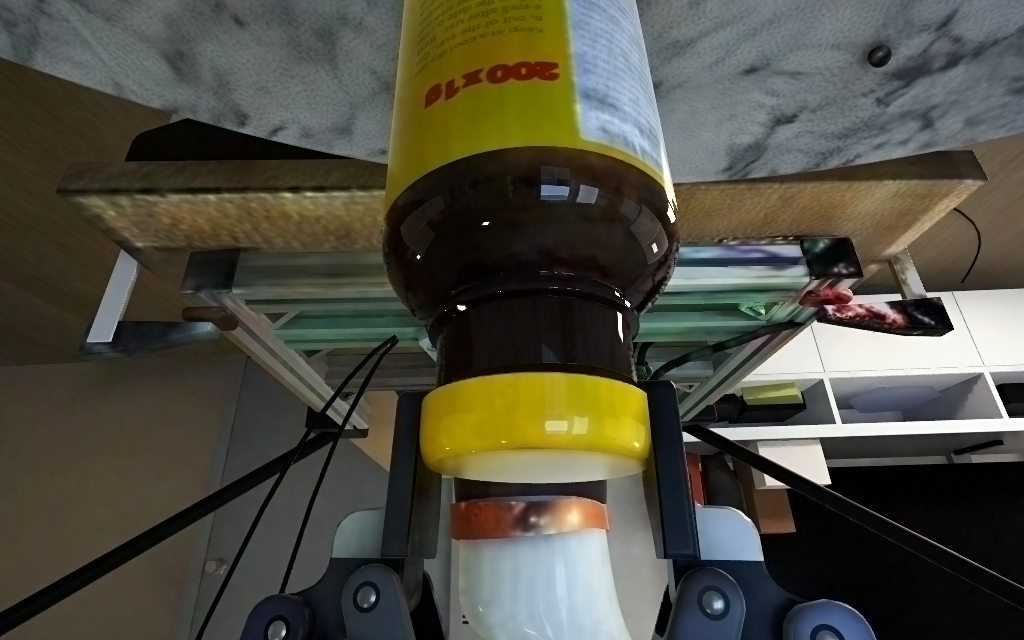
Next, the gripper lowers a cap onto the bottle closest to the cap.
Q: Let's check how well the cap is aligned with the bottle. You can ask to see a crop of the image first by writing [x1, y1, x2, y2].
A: [420, 250, 810, 640]
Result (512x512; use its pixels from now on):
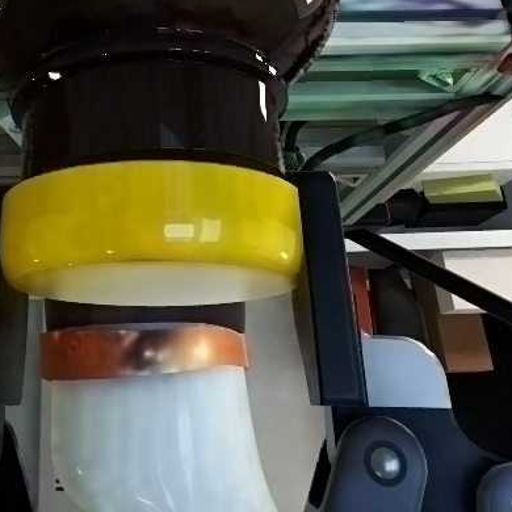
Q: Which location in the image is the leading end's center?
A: (152, 207)
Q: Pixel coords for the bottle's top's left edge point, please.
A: (20, 200)
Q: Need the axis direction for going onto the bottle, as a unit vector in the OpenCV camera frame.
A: [-0.02, -0.91, 0.42]
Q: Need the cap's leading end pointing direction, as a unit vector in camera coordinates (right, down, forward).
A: [0.01, -0.91, 0.42]
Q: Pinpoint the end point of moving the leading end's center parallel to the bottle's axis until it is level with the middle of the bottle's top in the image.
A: (151, 201)
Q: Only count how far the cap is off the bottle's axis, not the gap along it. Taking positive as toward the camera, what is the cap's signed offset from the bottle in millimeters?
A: -3.9 mm
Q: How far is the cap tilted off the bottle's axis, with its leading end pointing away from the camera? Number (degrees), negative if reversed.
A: -0.2
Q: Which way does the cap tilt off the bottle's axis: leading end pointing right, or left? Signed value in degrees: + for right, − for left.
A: +1.8
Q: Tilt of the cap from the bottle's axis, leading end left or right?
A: right
